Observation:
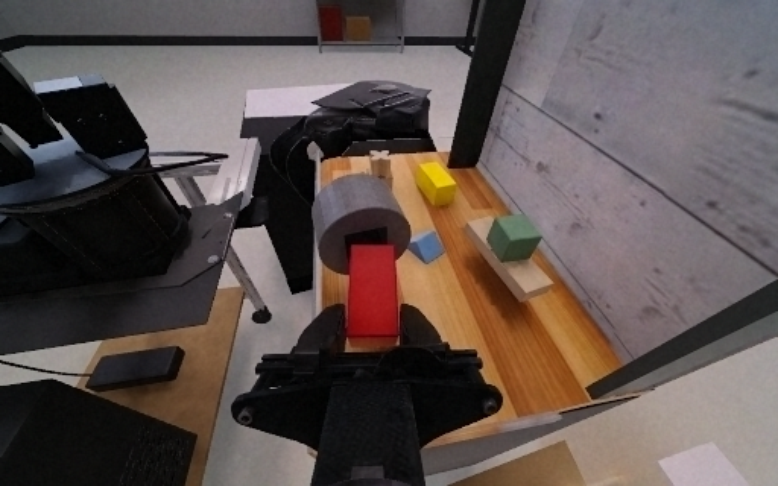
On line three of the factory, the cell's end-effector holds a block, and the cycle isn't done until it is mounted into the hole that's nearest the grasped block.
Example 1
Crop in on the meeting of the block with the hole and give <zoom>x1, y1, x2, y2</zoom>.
<zoom>300, 210, 470, 380</zoom>
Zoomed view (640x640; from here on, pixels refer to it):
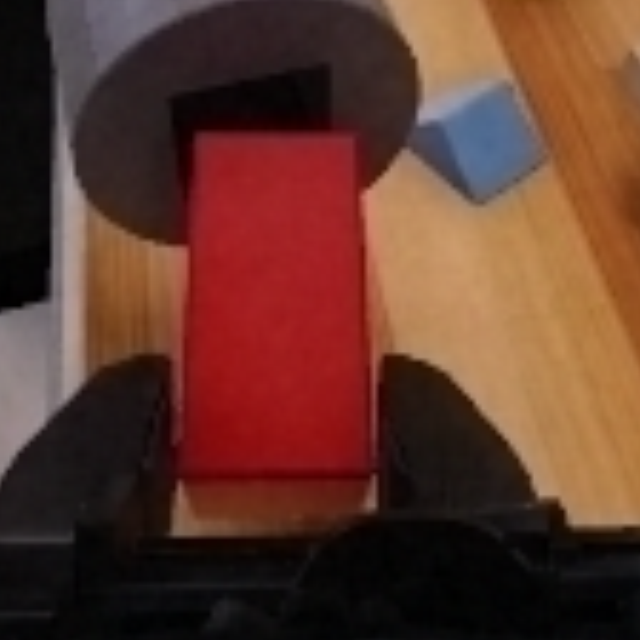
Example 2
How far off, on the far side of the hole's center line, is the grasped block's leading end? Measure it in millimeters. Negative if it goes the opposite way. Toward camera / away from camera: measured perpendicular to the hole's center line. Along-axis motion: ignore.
3.8
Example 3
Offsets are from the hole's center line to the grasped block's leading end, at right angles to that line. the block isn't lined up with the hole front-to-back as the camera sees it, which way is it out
back, away from the camera
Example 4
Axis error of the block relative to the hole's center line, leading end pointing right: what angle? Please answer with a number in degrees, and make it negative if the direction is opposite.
17.0
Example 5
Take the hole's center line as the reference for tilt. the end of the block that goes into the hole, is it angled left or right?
right
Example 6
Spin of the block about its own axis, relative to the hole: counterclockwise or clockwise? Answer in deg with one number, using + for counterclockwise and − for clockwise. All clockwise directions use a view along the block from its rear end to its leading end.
-0.3
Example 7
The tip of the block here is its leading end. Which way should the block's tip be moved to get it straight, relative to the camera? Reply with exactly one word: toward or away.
away
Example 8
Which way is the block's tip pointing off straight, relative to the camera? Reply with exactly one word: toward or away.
toward
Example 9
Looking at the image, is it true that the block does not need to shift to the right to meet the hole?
Yes
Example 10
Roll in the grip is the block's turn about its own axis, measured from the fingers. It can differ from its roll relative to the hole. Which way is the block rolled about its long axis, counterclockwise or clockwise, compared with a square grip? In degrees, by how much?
clockwise, 0.5°
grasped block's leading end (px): [277, 170]
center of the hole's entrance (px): [254, 136]
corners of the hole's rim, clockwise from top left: [167, 96], [330, 62], [330, 170], [184, 203]
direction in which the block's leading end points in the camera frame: [-0.03, -0.85, 0.53]
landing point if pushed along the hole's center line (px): [268, 145]
